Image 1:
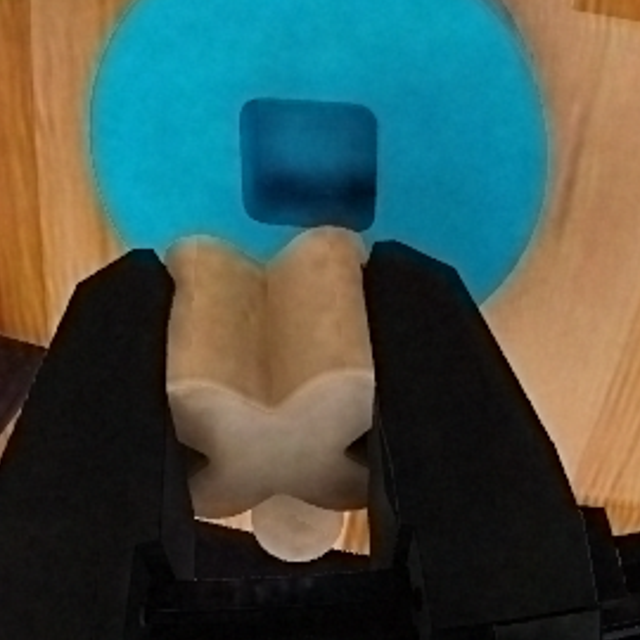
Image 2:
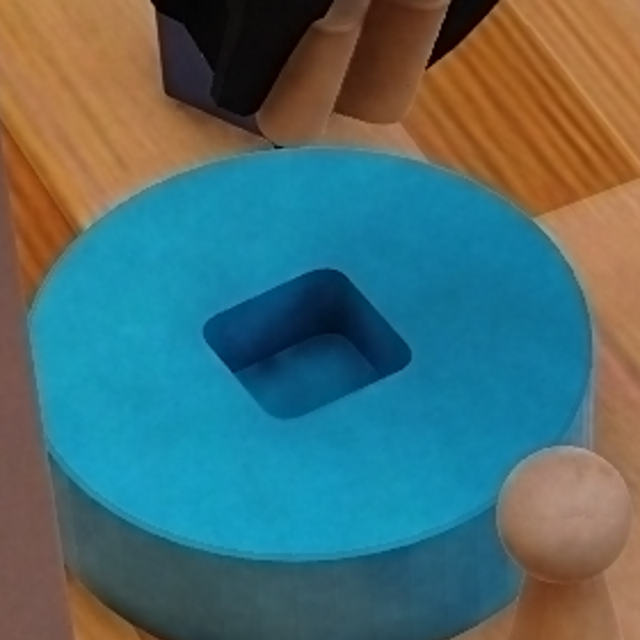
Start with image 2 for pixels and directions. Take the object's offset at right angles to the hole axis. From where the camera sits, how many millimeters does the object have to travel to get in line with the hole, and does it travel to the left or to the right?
2.2 mm, to the left

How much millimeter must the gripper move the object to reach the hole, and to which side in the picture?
2.2 mm to the left

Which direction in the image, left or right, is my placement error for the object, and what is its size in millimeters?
Right, 2.2 mm

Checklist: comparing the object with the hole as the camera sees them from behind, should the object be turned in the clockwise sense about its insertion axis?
Yes

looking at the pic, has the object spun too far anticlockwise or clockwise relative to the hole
anticlockwise

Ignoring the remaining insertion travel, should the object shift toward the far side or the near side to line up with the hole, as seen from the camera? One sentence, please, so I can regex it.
It should shift toward the near side.

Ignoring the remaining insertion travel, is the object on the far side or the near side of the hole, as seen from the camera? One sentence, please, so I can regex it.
It is on the far side.

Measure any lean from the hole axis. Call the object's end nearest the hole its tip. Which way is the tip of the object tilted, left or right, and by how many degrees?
Left, 17 degrees

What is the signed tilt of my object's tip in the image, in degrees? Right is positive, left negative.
-17°

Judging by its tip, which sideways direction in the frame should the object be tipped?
Right
